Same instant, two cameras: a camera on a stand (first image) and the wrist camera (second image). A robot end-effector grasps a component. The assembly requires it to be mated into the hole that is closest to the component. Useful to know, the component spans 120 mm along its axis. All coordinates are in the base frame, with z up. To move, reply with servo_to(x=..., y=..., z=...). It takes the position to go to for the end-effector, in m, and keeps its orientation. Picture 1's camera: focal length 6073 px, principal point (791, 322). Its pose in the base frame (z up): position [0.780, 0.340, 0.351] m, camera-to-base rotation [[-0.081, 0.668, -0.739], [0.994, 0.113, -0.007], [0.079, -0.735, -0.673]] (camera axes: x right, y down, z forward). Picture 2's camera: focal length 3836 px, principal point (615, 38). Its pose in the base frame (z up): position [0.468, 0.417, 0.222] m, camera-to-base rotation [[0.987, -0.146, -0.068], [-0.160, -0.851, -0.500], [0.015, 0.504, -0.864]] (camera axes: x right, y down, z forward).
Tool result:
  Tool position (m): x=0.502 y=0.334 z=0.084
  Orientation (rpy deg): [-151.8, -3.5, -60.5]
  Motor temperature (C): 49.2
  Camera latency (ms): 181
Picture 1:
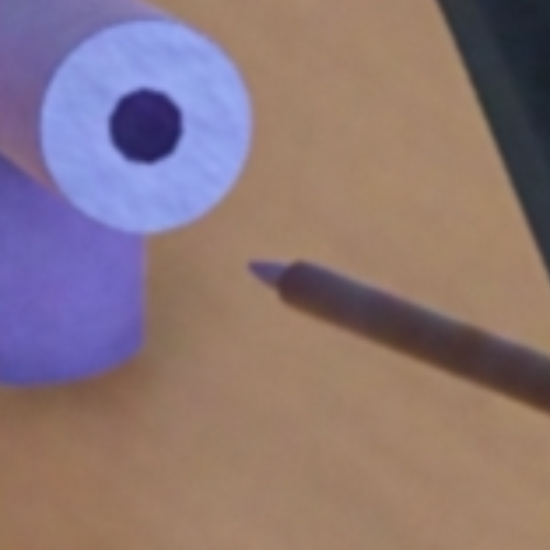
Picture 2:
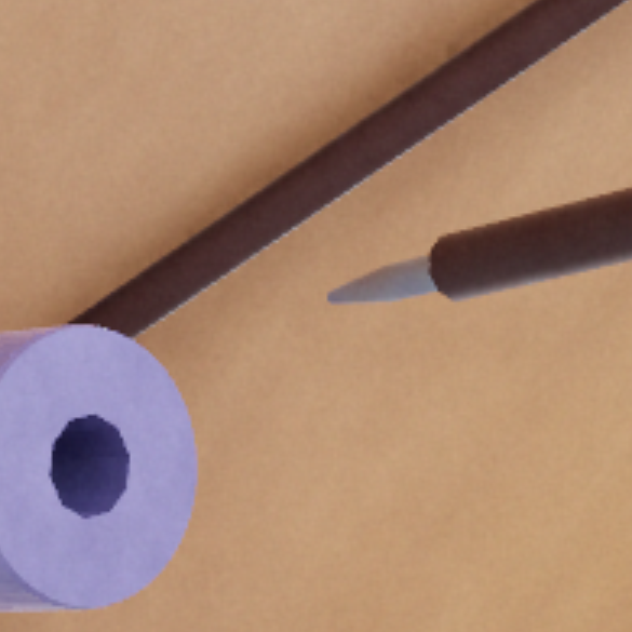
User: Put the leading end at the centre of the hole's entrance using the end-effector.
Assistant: servo_to(x=0.485, y=0.323, z=0.082)
